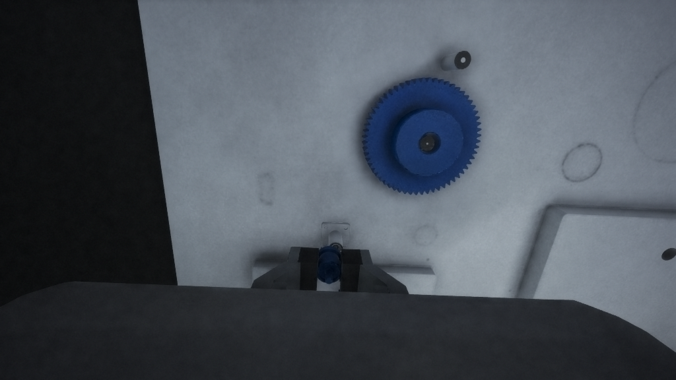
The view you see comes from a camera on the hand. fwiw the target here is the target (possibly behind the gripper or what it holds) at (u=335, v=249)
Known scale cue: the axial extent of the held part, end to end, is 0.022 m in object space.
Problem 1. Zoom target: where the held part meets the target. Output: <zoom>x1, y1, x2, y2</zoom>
<zoom>290, 220, 390, 320</zoom>
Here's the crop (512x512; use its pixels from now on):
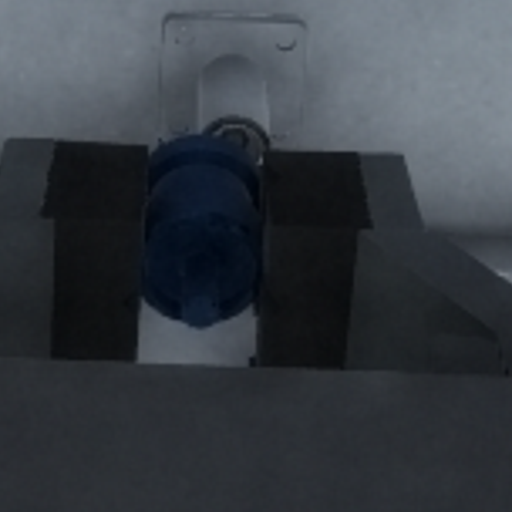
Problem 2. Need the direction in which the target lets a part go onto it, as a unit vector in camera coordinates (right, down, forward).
[-0.03, -0.33, 0.94]
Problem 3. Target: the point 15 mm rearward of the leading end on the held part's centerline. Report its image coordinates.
(198, 270)
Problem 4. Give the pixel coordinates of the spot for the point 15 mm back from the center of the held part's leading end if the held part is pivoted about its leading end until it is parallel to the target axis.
(199, 272)
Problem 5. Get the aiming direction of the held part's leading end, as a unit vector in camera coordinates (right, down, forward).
[-0.03, -0.31, 0.95]
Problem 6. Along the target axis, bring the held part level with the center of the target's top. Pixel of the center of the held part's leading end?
(199, 166)
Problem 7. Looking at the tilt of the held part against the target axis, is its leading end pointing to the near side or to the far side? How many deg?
1 degree to the far side
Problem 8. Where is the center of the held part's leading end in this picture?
(199, 189)
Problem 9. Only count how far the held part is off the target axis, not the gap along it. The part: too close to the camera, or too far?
Too far
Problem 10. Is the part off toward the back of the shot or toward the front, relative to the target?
Toward the back
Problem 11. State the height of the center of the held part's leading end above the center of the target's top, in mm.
5
